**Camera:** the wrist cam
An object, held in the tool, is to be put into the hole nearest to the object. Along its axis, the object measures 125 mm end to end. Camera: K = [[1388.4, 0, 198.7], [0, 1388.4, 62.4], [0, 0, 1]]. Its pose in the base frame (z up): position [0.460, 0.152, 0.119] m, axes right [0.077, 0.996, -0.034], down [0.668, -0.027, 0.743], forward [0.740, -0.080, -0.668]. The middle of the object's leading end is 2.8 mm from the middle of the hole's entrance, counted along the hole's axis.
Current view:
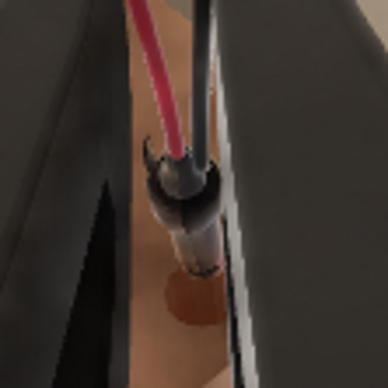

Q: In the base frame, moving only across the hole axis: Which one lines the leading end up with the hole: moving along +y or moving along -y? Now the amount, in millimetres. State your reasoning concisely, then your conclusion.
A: Move right ≈ -0.1 mm, along [-0.02, 0.98, -0.18]
Move to the far side ≈ -0.9 mm, along [0.00, -0.18, -0.98]
y: -0.1 × 0.98 + -0.9 × -0.18 = 0.1 mm
=> 0.1 mm +y

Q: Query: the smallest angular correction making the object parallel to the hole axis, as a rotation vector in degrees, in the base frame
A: [0, -10, 1]

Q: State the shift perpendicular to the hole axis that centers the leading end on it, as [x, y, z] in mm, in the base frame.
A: [0.0, 0.1, 0.9]

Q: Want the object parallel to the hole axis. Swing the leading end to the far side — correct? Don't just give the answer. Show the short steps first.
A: Leading end at (204, 262)
30 mm back along its center line: (160, 64)
If it were straight, that would be at (157, 0)
The difference has a component of 58.5 px to the near side
At about 11.37 px/mm, that's 58.5 / 11.37 = 5.1 mm
Its back end leans asin(5.1 / 30) = 10° that way, so its leading end points to the far side
=> no

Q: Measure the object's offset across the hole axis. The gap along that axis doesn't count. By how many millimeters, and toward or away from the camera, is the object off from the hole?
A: 0.9 mm away from the camera.

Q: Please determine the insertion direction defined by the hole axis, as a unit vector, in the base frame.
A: [1.00, 0.02, 0.00]
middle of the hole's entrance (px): (208, 291)
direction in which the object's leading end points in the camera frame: [0.09, 0.53, 0.84]
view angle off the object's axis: 25 degrees
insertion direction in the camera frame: [0.10, 0.67, 0.74]
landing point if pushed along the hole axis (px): (207, 281)
